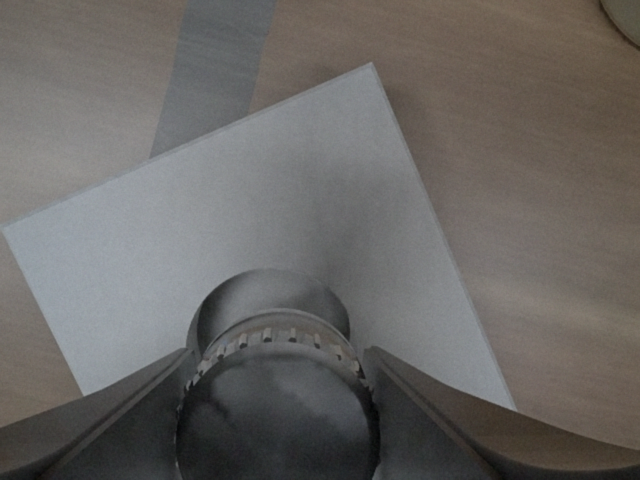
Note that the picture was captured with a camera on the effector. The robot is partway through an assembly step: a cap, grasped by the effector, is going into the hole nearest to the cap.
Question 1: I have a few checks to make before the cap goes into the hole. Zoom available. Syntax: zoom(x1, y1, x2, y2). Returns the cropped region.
zoom(80, 100, 460, 480)
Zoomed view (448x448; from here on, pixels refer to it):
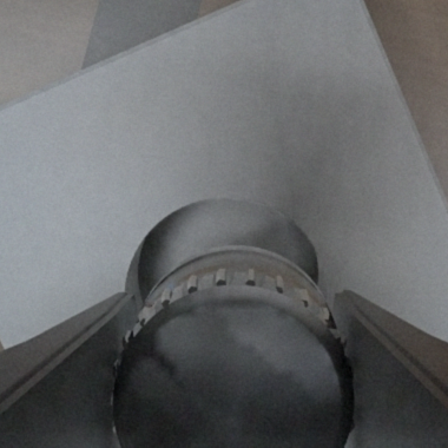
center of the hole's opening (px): [226, 297]
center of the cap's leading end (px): [236, 340]
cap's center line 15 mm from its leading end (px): [235, 371]
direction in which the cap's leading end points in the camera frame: [-0.05, -0.08, 1.00]
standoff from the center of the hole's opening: 14 mm
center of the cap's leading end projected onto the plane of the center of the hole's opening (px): [237, 316]
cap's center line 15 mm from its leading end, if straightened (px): [234, 373]
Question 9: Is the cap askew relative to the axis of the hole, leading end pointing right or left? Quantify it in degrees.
0 deg
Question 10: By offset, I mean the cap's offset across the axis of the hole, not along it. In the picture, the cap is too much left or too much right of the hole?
Too much right
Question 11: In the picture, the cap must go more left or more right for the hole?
More left
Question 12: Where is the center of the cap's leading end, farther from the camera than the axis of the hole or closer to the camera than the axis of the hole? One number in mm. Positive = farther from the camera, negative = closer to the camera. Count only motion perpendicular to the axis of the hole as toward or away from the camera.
4
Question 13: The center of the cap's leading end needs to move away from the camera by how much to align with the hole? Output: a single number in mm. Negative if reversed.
-4
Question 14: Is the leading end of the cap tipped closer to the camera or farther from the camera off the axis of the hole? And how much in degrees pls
1 deg farther
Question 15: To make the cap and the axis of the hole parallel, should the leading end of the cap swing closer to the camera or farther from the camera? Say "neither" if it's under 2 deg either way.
neither
